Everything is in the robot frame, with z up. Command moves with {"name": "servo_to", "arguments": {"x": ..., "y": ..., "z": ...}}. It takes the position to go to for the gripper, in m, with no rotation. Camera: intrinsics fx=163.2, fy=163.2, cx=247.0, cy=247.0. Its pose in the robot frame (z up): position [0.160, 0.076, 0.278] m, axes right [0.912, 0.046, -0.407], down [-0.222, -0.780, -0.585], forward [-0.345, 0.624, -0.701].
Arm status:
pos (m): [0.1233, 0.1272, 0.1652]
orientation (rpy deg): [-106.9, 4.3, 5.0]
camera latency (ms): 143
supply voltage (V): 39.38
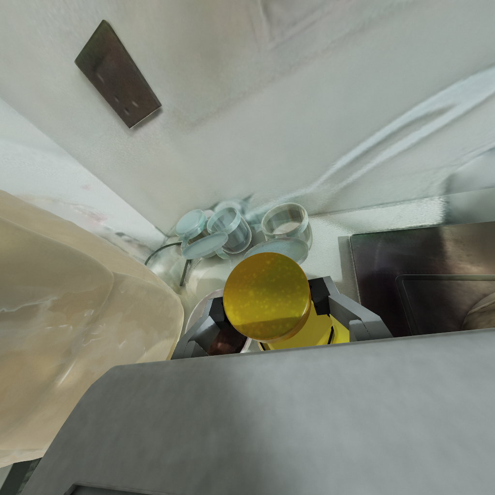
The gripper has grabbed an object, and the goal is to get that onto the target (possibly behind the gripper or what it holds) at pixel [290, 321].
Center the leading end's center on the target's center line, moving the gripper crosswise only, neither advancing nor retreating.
{"name": "servo_to", "arguments": {"x": 0.1362, "y": 0.1106, "z": 0.1652}}
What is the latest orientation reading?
[-106.9, 4.3, 5.0]
